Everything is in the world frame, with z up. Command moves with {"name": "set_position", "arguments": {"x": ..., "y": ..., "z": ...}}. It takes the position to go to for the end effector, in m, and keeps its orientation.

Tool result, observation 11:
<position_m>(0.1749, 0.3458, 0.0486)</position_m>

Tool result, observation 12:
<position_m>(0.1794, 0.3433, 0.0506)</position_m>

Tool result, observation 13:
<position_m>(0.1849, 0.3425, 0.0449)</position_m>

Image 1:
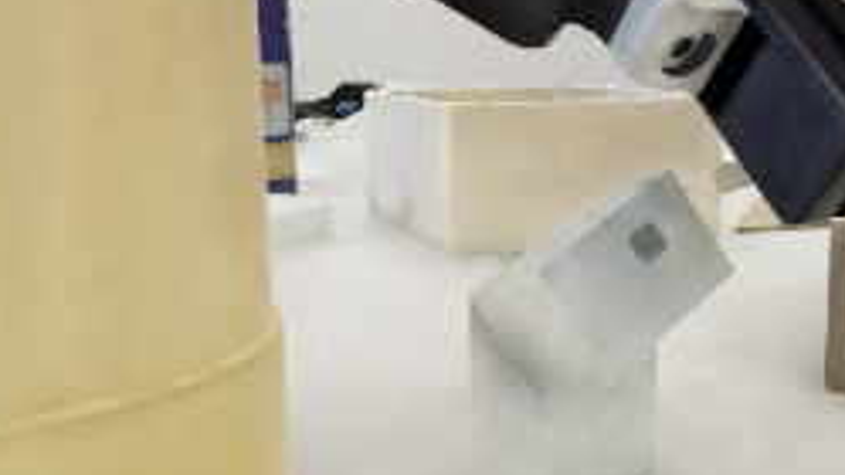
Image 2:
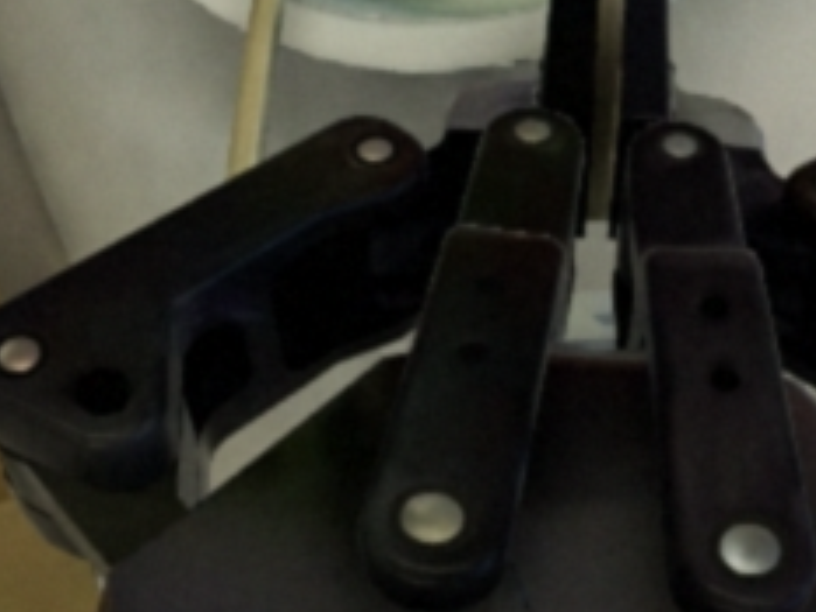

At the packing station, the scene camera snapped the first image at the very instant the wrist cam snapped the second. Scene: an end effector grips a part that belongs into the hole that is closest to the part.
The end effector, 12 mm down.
{"name": "set_position", "arguments": {"x": 0.1849, "y": 0.3425, "z": 0.0329}}
